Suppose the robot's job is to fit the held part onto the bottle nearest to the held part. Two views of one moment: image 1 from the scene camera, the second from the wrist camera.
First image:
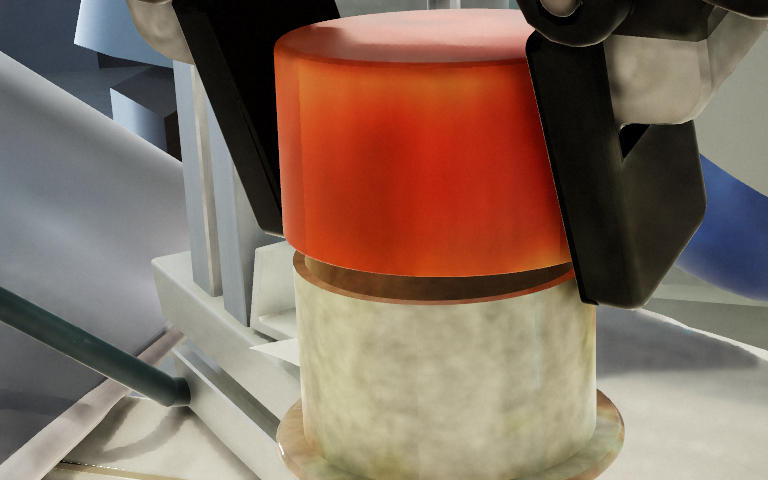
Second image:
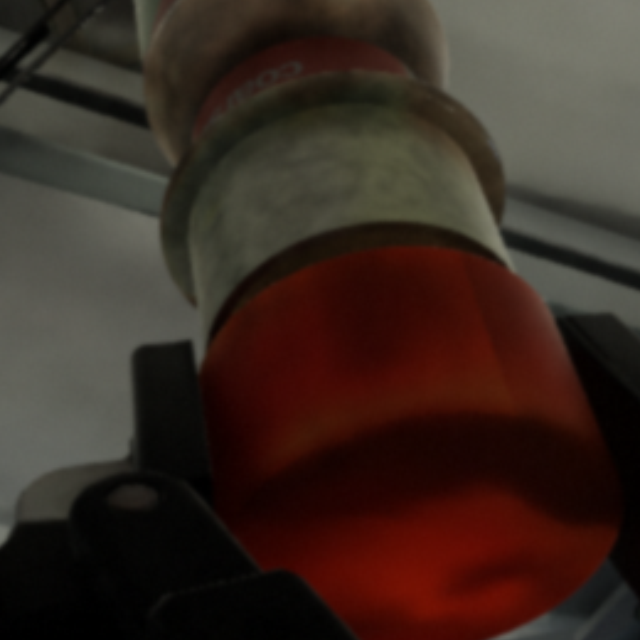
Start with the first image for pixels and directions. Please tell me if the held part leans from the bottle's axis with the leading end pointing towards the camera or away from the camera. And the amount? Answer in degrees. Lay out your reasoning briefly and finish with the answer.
If it were straight, the held part would be seen about 72° from end-on
It's seen about 74° from end-on
Its tail end leans 74 - 72 = 2° away from the camera, so its leading end points towards the camera
Answer: 2 deg towards

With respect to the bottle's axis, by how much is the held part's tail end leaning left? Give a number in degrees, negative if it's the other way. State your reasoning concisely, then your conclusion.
Leading end at (452,226)
20 mm back along its center line: (449,70)
If it were straight, that would be at (447,71)
The difference has a component of 1.8 px right
At about 8.15 px/mm, that's 1.8 / 8.15 = 0.2 mm
Its tail end leans asin(0.2 / 20) = 1° that way, so its leading end points left
Answer: -1

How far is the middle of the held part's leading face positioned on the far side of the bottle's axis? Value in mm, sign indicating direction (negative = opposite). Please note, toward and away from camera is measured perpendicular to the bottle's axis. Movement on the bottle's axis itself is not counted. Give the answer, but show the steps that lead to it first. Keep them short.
The first image: leading end at (452,226), bottle at (443,251)
The second image: leading end at (375,380), bottle at (366,347)
Let g be the gap along the axis, d the offset away from the first image's camera, and s the offset to the right in the first image
s ≈ 1.2 mm
In the first image it looks 3.1 mm out along the axis: 0.95 g + 0.32 d = 3.1
In the second image it looks 4.0 mm out along the axis: 0.71 g + 0.66 d + 0.25 s = 4.0
Solving: g = 2.2 mm, d = 3.3 mm
Answer: +3.3
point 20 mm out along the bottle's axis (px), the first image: (438,95)
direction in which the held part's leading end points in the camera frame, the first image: [0.03, 0.96, 0.28]
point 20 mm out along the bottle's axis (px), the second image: (400,476)
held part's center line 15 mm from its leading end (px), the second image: (402,480)
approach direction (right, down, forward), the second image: [-0.05, -0.66, 0.75]
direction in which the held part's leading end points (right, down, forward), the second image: [-0.06, -0.68, 0.73]
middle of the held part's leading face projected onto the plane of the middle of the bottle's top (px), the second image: (371,368)
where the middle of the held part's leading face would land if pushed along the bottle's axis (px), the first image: (452,242)

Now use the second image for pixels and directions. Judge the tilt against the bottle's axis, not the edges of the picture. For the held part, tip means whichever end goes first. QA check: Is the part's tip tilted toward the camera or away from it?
The tip is tilted 2° toward the camera.
